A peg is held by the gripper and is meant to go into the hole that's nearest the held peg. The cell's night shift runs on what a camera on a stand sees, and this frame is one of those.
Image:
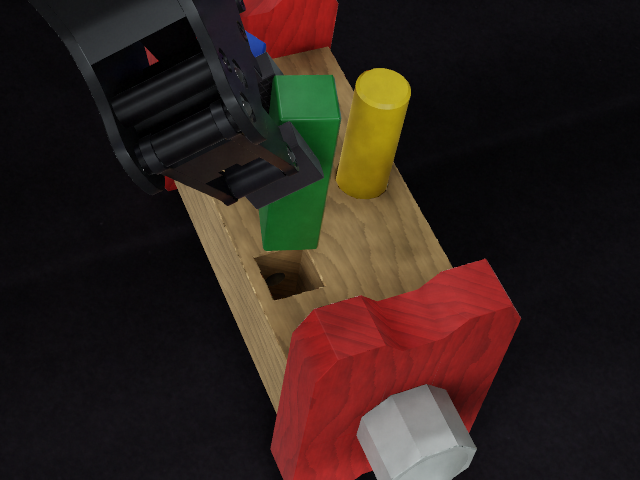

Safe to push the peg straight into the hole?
No. Roll the peg 16° counterclockwise, as seen from its upper end. Shift the peg 2.4 mm right. Then slide it straight in.

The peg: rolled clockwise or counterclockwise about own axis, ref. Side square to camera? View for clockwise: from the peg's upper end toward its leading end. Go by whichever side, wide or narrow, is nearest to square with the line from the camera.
Counterclockwise

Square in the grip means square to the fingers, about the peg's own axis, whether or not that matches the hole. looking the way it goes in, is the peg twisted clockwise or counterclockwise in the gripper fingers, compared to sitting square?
clockwise

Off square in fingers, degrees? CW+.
+9°
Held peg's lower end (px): x=287, y=229
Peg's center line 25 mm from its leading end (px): x=296, y=172
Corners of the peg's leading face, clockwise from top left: x=257, y=208, x=311, y=206, x=318, y=251, x=262, y=253
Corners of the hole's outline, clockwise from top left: x=254, y=256, x=304, y=243, x=325, y=285, x=274, y=300
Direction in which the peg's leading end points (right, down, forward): [-0.11, 0.58, 0.81]
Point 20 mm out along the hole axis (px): x=296, y=229
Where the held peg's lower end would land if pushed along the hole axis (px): x=281, y=271
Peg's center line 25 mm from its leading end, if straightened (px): x=297, y=171
